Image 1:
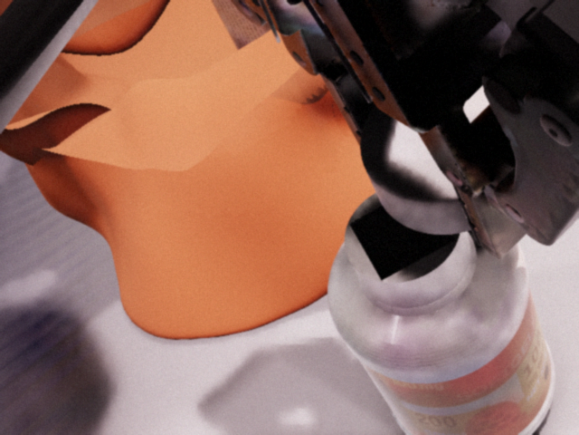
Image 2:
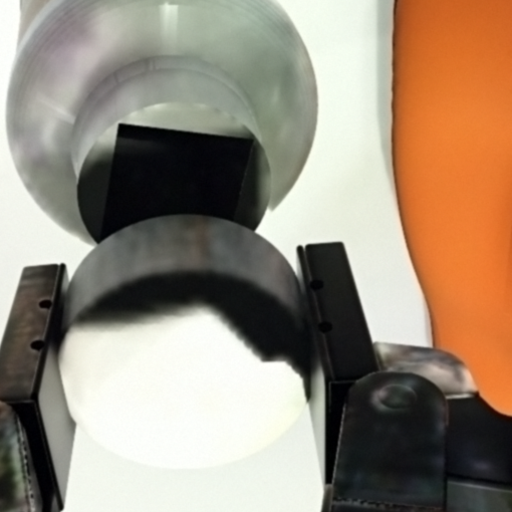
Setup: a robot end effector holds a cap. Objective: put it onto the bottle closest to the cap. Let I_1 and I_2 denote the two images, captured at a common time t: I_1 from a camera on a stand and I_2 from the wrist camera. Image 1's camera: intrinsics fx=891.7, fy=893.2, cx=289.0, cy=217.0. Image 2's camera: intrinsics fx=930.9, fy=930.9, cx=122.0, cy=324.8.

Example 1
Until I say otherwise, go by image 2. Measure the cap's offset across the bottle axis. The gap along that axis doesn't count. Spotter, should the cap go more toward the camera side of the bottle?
Yes
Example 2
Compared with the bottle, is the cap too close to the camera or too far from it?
Too far
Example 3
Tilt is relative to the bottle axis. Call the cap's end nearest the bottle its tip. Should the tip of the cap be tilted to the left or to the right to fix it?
The tip should be tilted to the left.
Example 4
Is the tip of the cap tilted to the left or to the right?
The tip is tilted to the right.
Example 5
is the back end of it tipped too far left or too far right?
left
